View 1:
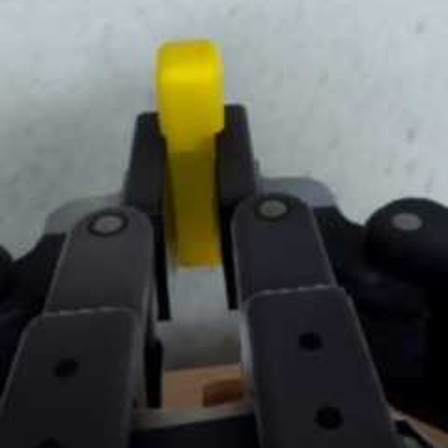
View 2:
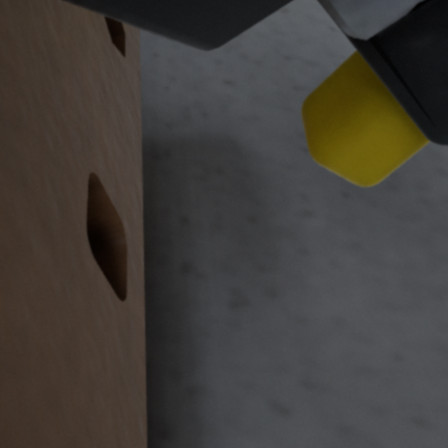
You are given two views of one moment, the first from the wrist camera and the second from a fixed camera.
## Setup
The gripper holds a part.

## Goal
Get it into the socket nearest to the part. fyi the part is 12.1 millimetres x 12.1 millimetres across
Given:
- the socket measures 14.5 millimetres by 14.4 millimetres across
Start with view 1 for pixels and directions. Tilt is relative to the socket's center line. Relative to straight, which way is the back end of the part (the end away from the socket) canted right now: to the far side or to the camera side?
Camera side
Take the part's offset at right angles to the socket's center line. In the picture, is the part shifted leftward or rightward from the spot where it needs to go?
It's shifted leftward.
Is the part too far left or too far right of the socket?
left
